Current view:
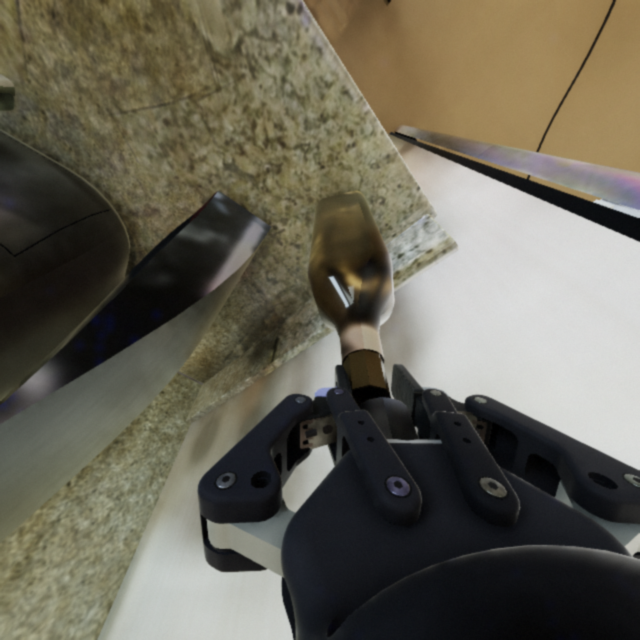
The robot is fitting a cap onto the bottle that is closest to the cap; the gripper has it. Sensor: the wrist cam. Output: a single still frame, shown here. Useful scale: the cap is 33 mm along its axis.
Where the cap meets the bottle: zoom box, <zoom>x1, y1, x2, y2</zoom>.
<zoom>310, 360, 440, 490</zoom>
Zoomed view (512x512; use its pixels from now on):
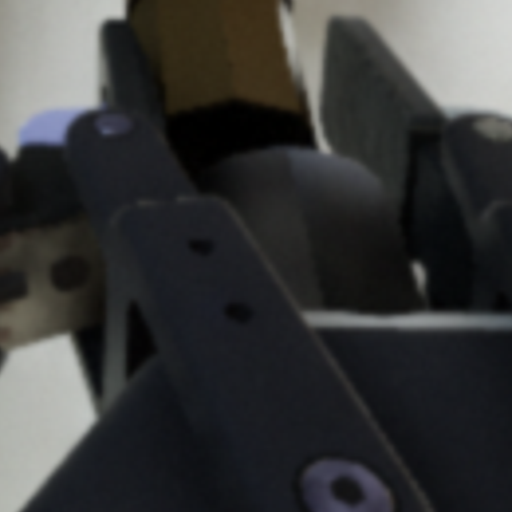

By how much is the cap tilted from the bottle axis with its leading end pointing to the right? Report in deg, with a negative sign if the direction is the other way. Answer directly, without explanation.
-1.7

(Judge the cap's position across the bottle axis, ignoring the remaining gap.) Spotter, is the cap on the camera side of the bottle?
No

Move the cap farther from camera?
No

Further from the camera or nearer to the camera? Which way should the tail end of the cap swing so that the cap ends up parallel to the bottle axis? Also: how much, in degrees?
5.0 degrees further

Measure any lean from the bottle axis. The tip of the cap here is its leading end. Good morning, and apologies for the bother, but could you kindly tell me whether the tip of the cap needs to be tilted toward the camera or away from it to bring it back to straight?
Toward

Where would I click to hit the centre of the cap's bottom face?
[275, 213]

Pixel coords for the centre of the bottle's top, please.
[228, 151]

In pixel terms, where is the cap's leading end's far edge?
[284, 275]

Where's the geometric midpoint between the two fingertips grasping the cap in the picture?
[228, 67]

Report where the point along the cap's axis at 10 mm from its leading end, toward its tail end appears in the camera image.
[289, 281]

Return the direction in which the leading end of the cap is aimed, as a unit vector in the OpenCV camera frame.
[0.01, -0.57, 0.82]

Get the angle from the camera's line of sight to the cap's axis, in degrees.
56.5

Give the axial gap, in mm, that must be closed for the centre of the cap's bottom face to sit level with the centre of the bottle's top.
8.1 mm

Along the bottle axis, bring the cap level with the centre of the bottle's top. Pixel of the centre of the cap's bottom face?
[266, 161]

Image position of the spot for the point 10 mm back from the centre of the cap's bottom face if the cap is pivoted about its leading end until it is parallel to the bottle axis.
[287, 284]

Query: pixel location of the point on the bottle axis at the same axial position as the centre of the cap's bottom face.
[236, 203]
